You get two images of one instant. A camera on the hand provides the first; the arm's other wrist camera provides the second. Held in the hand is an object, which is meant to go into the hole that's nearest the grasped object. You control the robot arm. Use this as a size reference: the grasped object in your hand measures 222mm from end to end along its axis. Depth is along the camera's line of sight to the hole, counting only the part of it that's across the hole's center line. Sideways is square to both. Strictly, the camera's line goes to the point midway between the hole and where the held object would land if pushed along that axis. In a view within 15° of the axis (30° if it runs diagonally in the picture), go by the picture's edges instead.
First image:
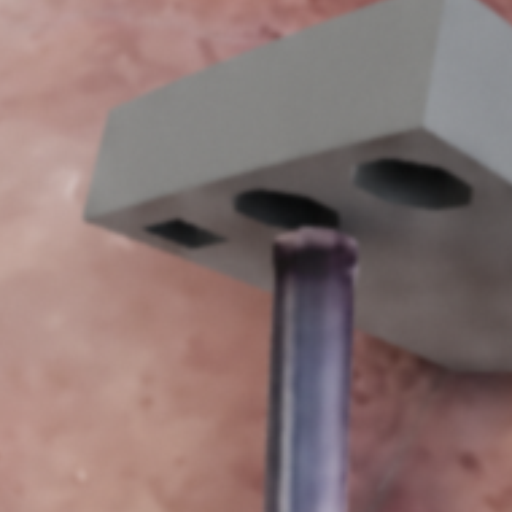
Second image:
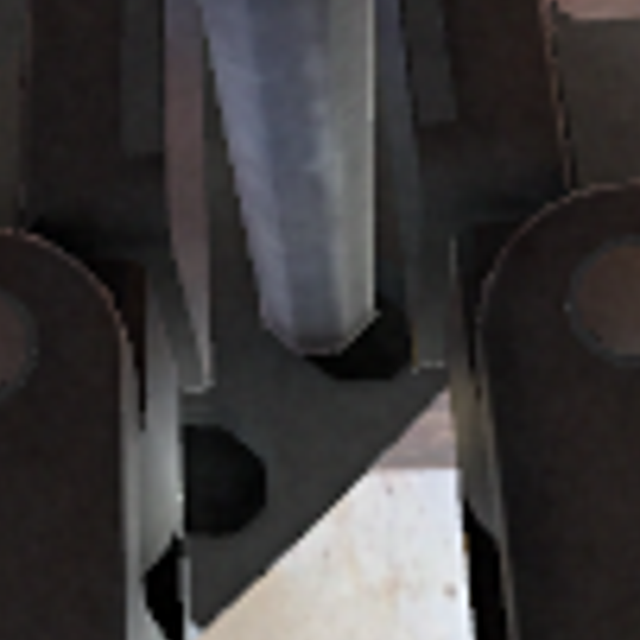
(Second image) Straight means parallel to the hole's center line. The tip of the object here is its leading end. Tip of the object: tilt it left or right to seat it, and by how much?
Left by 7°
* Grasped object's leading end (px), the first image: (316, 236)
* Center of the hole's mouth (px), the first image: (285, 211)
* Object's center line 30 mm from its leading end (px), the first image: (308, 436)
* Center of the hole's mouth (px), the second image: (358, 318)
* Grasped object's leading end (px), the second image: (317, 305)
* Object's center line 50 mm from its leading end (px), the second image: (302, 160)
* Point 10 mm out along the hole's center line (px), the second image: (371, 296)
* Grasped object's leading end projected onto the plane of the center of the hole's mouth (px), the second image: (314, 311)
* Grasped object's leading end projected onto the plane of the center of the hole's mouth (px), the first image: (319, 218)
